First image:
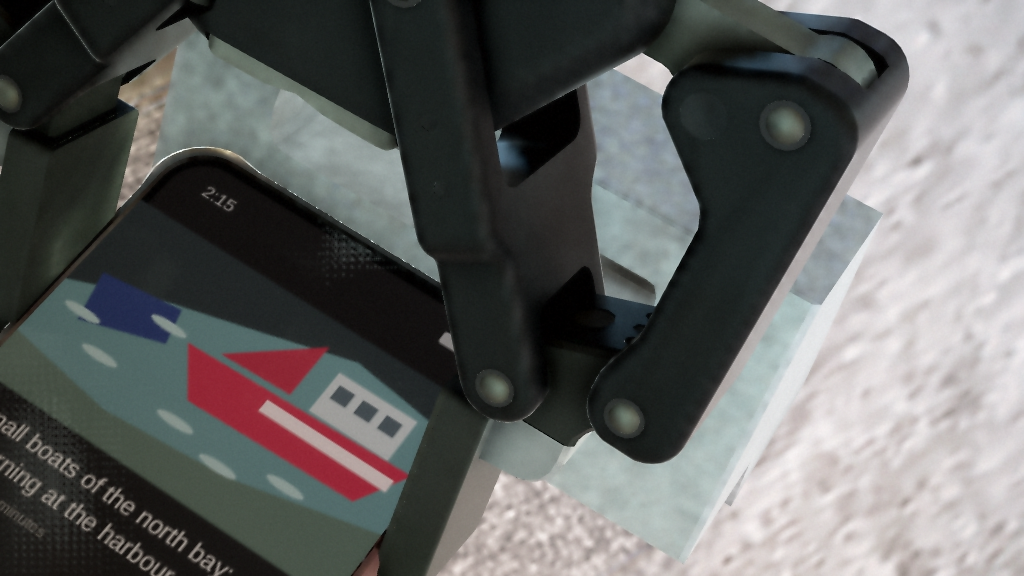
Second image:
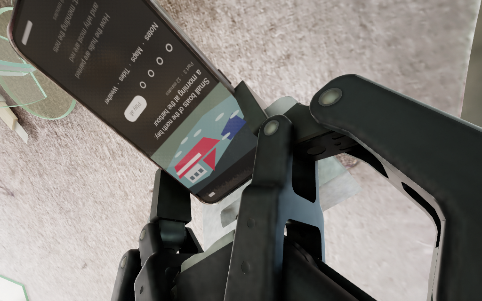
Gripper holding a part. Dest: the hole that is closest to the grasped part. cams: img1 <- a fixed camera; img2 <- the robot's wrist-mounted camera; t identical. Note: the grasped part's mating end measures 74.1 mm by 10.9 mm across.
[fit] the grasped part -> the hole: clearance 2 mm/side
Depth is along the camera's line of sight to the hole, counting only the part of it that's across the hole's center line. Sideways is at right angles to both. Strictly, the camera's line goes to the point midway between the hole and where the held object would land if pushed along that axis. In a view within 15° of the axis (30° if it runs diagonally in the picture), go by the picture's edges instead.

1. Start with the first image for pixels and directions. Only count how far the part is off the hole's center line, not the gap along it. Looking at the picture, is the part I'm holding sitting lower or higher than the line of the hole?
higher

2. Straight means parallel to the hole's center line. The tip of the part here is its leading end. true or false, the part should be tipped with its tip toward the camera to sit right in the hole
false

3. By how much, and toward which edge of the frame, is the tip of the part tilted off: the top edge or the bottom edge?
9° toward the top edge

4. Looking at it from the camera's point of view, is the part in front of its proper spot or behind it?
behind

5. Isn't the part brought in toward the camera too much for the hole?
No

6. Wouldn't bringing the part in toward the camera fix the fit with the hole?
Yes
